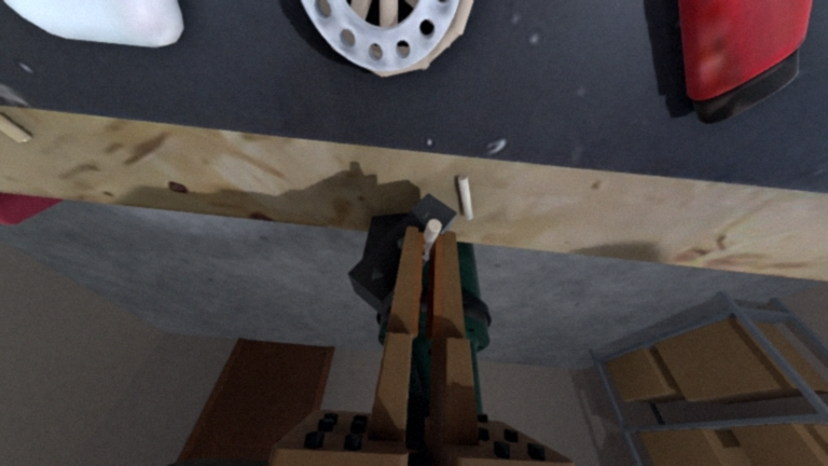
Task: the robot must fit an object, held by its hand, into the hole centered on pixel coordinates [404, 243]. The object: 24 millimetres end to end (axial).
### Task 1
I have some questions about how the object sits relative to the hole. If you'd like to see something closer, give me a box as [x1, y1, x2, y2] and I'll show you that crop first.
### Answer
[370, 190, 480, 300]
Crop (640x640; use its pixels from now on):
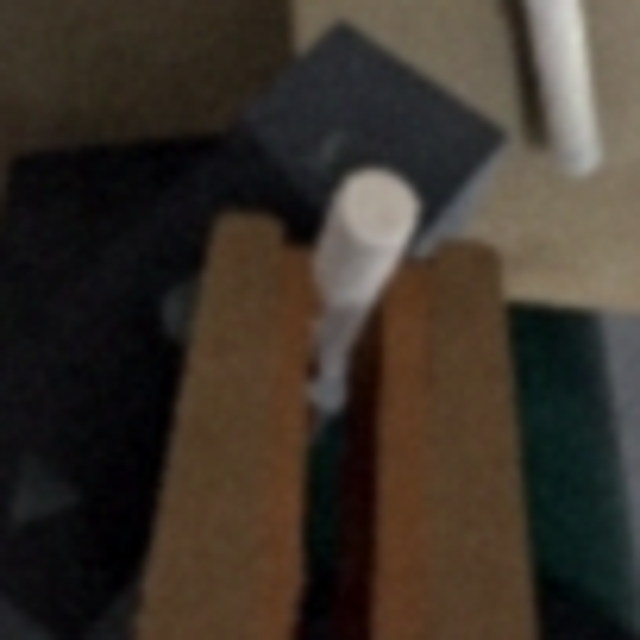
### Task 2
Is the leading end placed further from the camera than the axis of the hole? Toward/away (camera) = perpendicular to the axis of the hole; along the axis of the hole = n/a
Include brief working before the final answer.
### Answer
Leading end at (315, 349), hole at (204, 313)
Gap along the axis ≈ 0.7 mm
Pushed straight in, it lands at (314, 353)
Its miss has a component of 10.9 px nearer to the camera
Scale that way ≈ 12.42 px/mm
Offset = 10.9 / 12.42 = 0.9 mm
So: No
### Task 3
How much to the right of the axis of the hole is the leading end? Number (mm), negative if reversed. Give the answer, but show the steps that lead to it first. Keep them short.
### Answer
Leading end at (315, 349), hole at (204, 313)
Gap along the axis ≈ 0.7 mm
Pushed straight in, it lands at (314, 353)
Its miss has a component of 116.6 px to the right
Scale that way ≈ 13.85 px/mm
Offset = 116.6 / 13.85 = 8.4 mm
So: +8.4
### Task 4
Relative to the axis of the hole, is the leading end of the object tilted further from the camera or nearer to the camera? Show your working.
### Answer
If it were straight, the object would be seen about 27° from end-on
It's seen about 22° from end-on
Its back end leans 27 - 22 = 5° nearer to the camera, so its leading end points further from the camera
So: Further
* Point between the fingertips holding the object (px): (340, 286)
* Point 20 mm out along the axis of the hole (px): (230, 165)
